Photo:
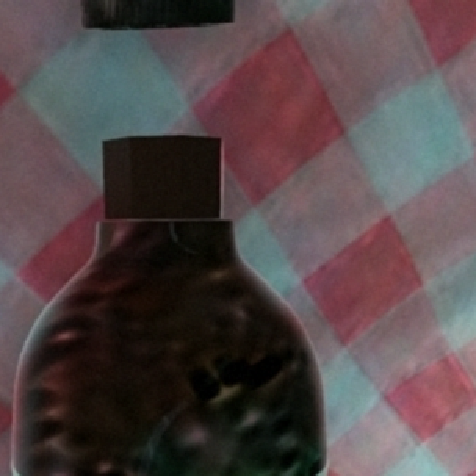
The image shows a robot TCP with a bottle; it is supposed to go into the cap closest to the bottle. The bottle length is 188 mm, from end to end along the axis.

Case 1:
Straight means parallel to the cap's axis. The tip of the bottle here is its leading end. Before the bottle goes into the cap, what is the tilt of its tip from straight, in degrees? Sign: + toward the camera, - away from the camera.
-13°
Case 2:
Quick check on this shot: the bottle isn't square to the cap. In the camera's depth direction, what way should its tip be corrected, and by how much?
Toward the camera, 13°
